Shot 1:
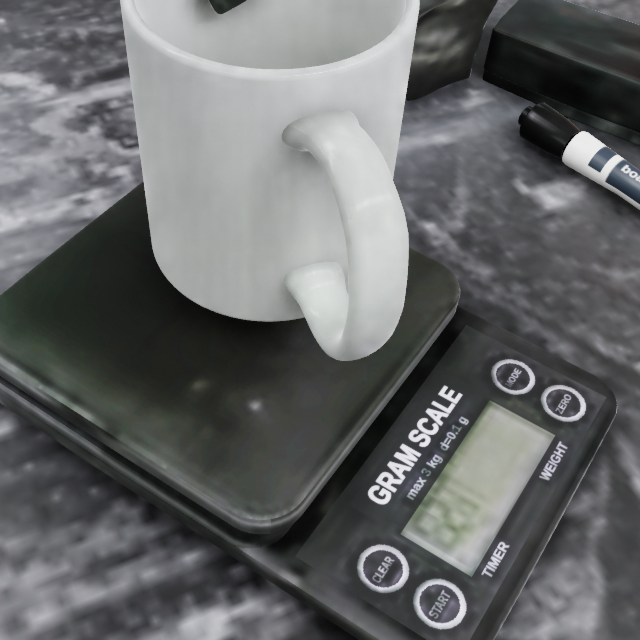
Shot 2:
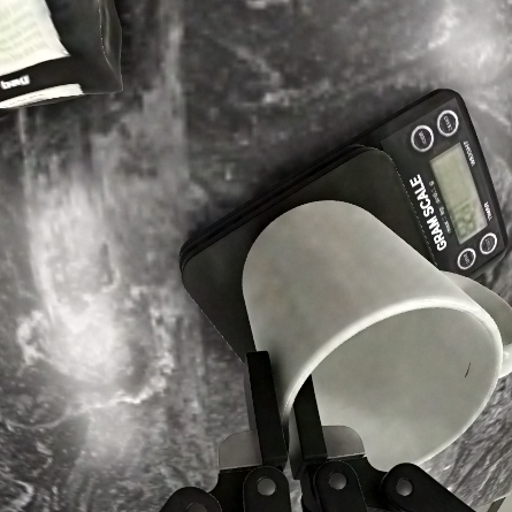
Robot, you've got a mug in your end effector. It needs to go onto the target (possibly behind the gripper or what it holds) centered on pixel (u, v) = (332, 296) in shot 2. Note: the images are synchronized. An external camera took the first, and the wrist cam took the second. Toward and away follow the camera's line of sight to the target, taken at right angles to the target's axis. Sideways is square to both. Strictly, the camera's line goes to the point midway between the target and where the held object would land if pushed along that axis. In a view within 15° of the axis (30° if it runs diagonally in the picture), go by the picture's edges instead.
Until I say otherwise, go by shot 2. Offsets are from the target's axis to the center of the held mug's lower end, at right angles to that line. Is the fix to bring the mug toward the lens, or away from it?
Away from the lens, 23.9 mm.
